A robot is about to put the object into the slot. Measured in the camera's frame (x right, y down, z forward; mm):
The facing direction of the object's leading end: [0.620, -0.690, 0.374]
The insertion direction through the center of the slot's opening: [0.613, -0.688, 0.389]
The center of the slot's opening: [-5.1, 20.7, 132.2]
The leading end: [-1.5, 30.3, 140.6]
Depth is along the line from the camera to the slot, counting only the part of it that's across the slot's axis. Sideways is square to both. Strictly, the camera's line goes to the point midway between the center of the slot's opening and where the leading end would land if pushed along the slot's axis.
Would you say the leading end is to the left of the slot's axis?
No
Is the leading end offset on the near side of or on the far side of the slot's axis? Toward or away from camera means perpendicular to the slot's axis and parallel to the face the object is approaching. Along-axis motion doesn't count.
Far side
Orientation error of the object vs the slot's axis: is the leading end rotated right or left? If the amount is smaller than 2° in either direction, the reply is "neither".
neither
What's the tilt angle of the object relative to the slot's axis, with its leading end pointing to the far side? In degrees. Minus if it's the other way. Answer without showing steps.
-0.9
